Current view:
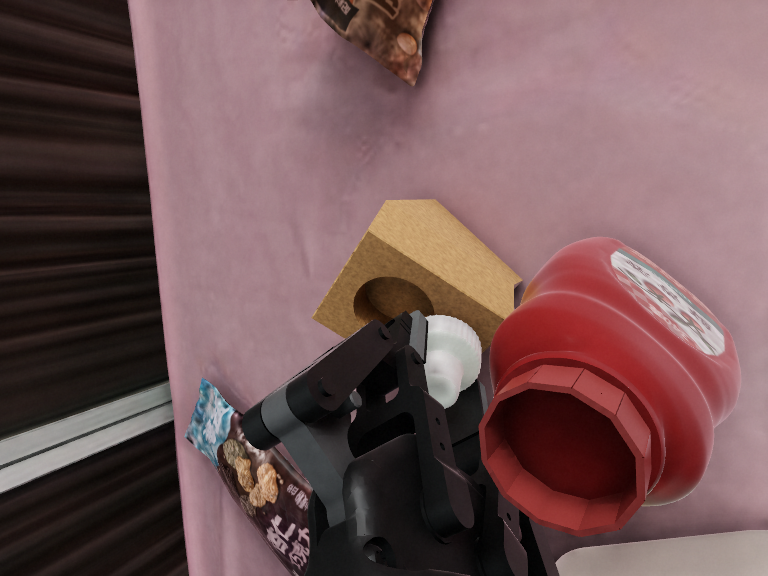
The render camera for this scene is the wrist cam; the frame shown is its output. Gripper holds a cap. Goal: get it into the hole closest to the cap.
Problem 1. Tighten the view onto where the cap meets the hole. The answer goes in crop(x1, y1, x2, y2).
crop(310, 200, 580, 470)
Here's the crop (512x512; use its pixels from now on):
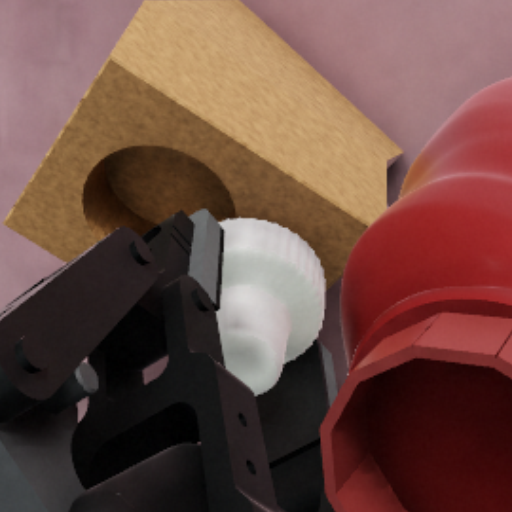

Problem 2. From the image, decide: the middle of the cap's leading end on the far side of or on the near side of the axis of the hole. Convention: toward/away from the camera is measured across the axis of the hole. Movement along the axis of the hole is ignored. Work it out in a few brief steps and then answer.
Leading end at (248, 279), hole at (157, 212)
Gap along the axis ≈ 2.2 mm
Pushed straight in, it lands at (249, 273)
Its miss has a component of 32.1 px to the far side
Scale that way ≈ 2.95 px/mm
Offset = 32.1 / 2.95 = 10.9 mm
Answer: Far side

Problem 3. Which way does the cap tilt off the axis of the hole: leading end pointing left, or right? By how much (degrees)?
Left, 3°

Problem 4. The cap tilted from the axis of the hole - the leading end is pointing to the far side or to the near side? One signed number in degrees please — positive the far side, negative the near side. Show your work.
If it were straight, the cap would be seen about 41° from end-on
It's seen about 37° from end-on
Its rear end leans 41 - 37 = 4° to the near side, so its leading end points to the far side
Answer: 4
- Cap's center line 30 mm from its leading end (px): (239, 357)
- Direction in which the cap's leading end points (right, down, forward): [0.18, -0.49, 0.85]
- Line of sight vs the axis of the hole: 38°
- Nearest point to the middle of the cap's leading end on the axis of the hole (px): (155, 217)
